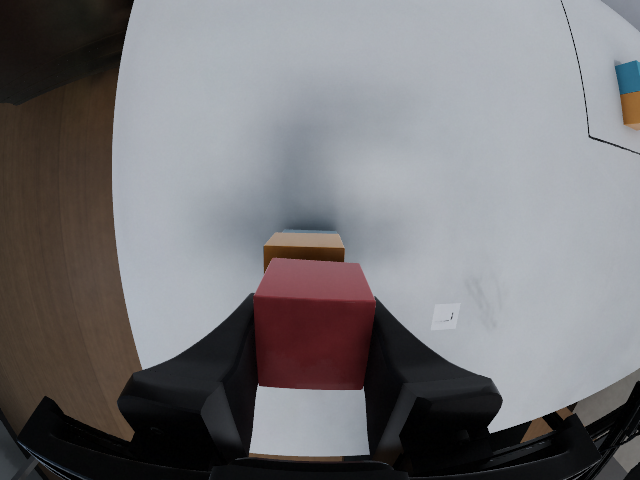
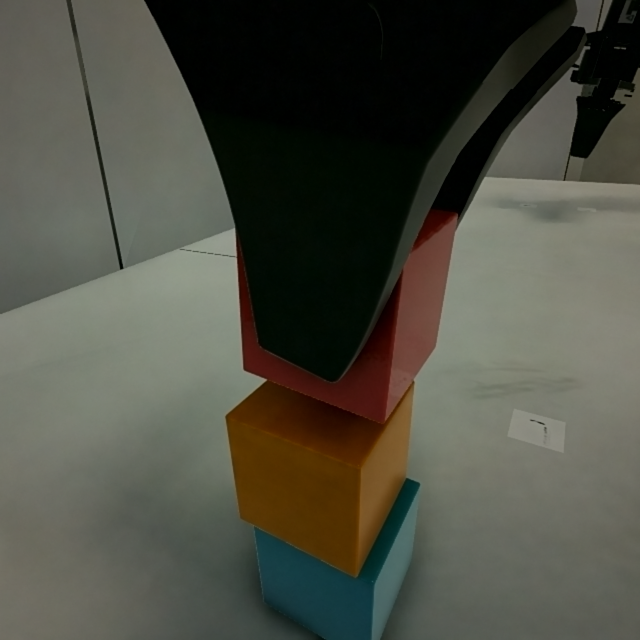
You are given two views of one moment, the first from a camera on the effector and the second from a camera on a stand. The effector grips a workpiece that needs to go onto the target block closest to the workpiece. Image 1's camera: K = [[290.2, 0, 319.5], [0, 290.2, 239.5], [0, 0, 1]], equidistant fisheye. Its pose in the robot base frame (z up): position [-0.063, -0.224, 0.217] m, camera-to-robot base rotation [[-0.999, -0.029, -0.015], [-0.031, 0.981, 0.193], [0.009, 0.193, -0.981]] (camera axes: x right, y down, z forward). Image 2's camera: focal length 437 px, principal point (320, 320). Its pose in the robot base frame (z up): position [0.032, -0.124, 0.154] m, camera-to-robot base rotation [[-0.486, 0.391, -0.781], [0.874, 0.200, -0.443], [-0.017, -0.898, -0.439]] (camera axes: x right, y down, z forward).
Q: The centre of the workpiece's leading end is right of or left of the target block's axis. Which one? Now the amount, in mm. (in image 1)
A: 5.9 mm right
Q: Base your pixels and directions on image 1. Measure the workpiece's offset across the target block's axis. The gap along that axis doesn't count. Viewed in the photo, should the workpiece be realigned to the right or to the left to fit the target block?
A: Left
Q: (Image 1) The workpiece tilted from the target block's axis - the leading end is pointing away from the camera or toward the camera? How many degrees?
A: 3° toward
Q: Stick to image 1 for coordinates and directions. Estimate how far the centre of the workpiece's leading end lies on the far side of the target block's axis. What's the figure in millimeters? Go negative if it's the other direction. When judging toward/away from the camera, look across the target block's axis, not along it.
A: 3.1
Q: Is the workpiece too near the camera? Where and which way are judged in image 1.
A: No
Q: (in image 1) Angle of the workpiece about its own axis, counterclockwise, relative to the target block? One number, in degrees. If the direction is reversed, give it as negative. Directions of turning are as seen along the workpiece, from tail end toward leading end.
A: -1
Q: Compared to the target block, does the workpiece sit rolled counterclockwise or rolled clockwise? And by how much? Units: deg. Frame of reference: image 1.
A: 1° clockwise
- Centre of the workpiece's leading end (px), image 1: (314, 300)
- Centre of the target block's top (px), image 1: (303, 285)
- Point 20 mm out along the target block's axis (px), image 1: (301, 301)
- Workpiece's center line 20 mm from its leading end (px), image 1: (313, 321)
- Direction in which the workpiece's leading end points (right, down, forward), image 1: [-0.01, -0.24, 0.97]
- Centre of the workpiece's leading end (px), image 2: (344, 359)
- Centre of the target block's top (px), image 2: (324, 396)
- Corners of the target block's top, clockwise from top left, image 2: (222, 415), (301, 348), (416, 379), (360, 468)
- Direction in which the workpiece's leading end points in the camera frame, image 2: [-0.03, 0.89, 0.46]
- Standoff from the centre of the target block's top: 10.1 mm
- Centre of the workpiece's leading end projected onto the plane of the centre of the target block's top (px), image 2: (344, 389)
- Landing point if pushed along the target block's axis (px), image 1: (314, 292)
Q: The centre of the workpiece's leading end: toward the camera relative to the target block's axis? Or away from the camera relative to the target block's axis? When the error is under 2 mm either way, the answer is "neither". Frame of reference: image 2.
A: Away
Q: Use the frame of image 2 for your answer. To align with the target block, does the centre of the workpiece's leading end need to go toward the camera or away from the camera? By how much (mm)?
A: 3.5 mm toward
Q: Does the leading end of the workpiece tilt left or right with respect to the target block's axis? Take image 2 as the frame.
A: Left
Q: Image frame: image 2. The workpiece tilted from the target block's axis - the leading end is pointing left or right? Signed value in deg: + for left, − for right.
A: 3
